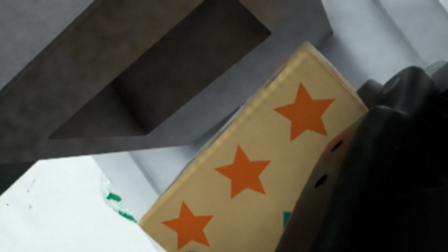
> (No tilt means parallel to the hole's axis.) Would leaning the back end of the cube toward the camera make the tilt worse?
No

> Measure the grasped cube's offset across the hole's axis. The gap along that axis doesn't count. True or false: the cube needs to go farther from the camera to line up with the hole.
True

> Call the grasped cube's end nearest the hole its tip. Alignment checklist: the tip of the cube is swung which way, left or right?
left

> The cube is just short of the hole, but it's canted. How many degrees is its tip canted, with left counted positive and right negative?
+11°

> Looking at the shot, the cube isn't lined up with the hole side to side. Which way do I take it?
Left

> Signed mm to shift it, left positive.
6.8 mm
